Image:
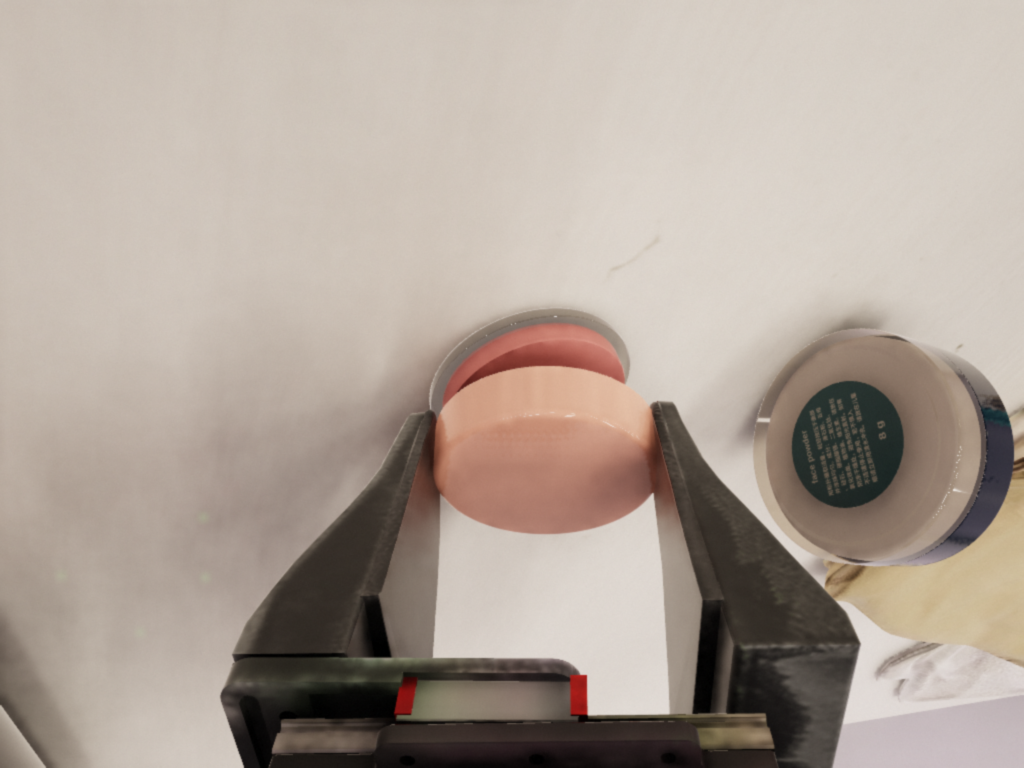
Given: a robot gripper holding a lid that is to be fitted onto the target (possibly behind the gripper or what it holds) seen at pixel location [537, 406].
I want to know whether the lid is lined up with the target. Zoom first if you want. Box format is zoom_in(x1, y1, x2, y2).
zoom_in(310, 270, 710, 670)
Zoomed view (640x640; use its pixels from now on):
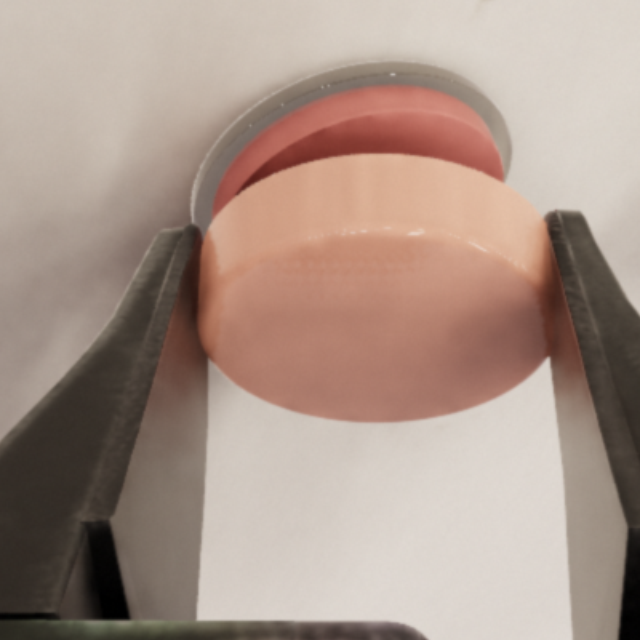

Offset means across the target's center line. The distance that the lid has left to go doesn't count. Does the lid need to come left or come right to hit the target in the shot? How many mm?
Right, 0.7 mm

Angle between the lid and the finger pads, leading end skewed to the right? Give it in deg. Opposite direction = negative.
0

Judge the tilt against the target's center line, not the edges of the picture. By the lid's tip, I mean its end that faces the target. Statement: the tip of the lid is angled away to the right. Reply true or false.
true

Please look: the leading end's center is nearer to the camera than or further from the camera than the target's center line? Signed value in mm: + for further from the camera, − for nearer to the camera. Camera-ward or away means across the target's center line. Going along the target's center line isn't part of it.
0.2

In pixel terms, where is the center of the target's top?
(364, 217)

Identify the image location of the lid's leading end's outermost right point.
(553, 243)

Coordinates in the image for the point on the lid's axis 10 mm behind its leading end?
(377, 318)

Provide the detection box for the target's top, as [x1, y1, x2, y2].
[218, 111, 505, 308]

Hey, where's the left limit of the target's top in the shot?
(224, 267)

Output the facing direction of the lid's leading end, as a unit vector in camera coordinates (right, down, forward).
[0.01, -0.78, 0.63]

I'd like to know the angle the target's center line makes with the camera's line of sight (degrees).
53 degrees

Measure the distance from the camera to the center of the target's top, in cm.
21.6 cm

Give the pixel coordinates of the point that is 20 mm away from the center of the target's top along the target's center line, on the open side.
(400, 315)

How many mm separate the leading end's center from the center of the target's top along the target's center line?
9.7 mm

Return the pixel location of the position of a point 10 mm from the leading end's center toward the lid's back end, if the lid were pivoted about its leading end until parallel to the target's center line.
(395, 316)

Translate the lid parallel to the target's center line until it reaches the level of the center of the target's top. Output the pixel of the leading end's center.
(360, 219)

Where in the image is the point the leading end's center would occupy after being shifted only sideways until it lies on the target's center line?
(381, 263)
